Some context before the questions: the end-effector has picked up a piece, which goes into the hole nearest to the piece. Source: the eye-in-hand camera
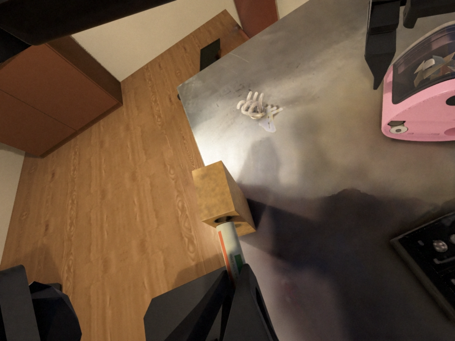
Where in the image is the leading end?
(224, 223)
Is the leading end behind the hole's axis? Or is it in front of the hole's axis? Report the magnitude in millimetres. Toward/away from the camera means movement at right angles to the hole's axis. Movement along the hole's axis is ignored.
Hard to tell from this view: probably between 7.0 mm in front and 6.0 mm behind. I'd look again from closer, or from another side.
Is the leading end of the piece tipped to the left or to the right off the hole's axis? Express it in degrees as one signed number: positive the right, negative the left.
-2
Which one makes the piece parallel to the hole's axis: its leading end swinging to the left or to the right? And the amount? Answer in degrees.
right, 2°
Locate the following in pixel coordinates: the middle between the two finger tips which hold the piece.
(238, 273)
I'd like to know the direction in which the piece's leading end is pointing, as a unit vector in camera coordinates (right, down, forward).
[-0.27, -0.86, 0.43]
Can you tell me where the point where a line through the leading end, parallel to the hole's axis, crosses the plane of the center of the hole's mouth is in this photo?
(223, 218)
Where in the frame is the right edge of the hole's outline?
(232, 217)
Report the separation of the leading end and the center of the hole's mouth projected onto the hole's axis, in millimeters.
4.4 mm
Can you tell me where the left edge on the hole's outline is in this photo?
(214, 221)
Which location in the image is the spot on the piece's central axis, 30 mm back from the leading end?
(236, 265)
